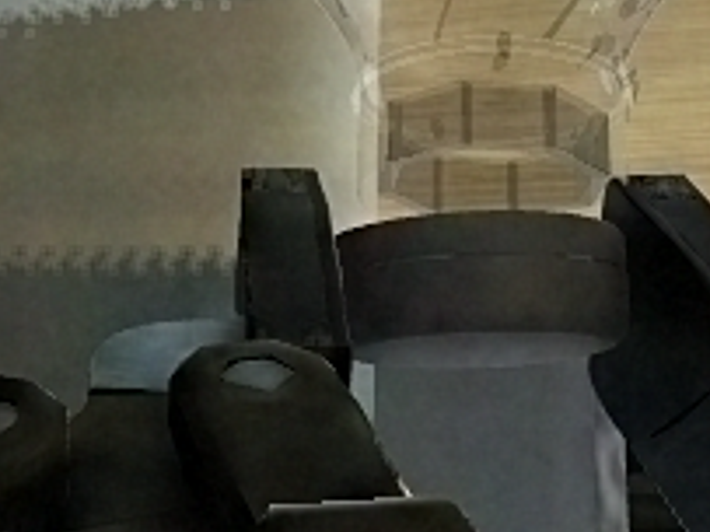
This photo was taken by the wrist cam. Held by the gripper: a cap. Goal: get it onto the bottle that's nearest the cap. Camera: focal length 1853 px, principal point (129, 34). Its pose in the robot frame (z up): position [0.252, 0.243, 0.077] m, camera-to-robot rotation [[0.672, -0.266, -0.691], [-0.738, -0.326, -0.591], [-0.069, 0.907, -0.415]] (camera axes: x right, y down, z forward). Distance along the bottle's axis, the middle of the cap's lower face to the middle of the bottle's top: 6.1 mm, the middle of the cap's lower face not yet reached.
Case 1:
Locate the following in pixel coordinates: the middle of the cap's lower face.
(469, 241)

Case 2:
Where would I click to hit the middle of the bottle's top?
(490, 185)

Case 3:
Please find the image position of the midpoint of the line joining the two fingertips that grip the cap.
(454, 265)

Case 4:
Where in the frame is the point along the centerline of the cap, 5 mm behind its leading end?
(473, 298)

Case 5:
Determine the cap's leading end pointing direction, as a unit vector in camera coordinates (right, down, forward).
[-0.01, -0.95, 0.31]

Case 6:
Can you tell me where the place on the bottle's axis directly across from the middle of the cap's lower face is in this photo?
(491, 249)

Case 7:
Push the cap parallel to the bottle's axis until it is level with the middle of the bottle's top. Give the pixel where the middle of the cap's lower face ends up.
(469, 176)

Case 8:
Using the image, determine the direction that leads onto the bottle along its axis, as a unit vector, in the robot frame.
[0.00, 0.00, -1.00]

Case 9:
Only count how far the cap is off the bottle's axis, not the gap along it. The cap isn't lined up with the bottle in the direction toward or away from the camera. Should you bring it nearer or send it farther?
Farther

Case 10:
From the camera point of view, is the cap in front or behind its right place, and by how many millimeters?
In front, 2.2 mm

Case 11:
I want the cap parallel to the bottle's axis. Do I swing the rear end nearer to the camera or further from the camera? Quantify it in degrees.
7 degrees nearer

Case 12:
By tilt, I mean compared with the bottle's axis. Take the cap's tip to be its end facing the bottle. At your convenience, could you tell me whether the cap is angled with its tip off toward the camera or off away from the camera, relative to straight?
Toward

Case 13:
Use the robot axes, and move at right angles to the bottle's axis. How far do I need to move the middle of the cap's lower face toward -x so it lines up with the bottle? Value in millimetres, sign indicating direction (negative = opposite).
-0.2

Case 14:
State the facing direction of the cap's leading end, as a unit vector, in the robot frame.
[0.03, 0.14, -0.99]
